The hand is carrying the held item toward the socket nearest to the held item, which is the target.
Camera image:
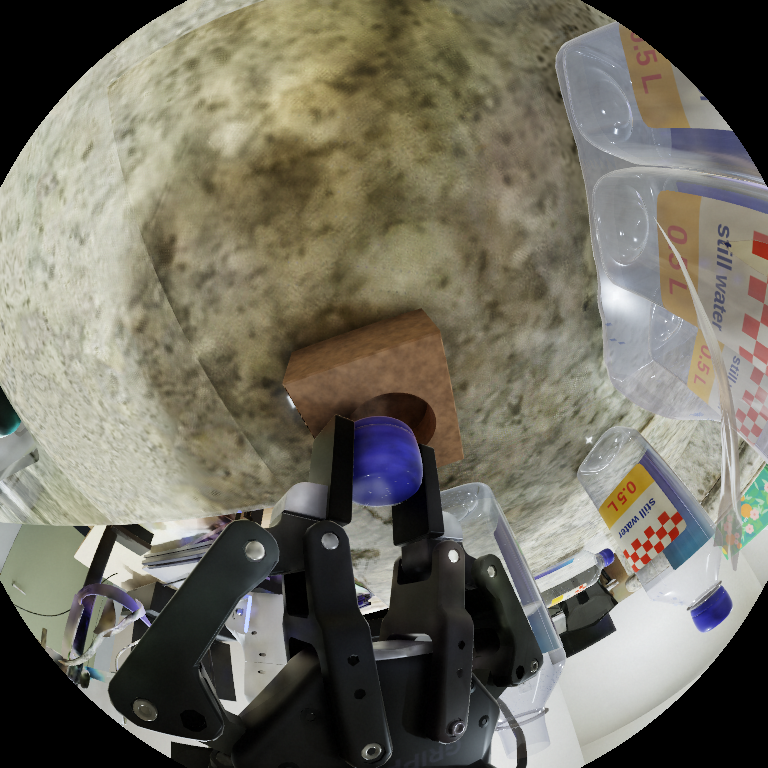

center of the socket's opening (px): (392, 430)
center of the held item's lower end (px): (376, 439)
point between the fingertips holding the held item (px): (374, 443)
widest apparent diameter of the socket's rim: 91 px
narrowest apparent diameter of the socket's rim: 68 px
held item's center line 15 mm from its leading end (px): (379, 472)
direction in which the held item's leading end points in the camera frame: [-0.08, -0.65, 0.76]
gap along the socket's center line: 4.3 mm
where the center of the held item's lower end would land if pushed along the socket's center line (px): (375, 432)
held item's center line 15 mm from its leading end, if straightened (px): (381, 468)

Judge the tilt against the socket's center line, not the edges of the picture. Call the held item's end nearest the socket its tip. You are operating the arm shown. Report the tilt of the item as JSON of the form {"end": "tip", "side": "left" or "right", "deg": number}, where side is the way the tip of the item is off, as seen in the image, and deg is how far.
{"end": "tip", "side": "right", "deg": 4}

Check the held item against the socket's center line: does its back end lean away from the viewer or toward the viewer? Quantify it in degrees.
8 degrees away

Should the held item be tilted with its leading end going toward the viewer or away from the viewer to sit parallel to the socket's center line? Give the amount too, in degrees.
8 degrees away

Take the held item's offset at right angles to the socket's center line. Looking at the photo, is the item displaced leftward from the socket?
Yes

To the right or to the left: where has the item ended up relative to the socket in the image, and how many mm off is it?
To the left, 6.8 mm
